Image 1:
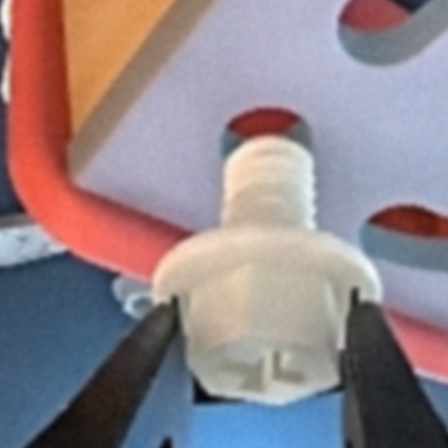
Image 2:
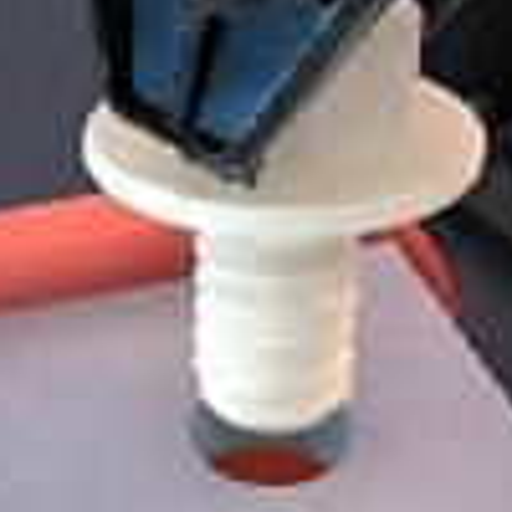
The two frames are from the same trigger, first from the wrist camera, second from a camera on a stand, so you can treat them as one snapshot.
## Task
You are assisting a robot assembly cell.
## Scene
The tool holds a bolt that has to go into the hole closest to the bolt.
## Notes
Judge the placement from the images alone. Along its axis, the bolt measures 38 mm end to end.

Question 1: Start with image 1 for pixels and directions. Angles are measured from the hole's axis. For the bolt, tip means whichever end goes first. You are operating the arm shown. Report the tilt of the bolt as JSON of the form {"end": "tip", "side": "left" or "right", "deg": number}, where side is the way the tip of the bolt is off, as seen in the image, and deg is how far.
{"end": "tip", "side": "right", "deg": 7}
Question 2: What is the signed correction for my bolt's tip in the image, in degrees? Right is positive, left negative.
-7°
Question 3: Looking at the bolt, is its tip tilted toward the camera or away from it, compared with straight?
toward
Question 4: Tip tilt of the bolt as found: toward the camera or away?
As found, the tip is tilted 3° toward the camera.
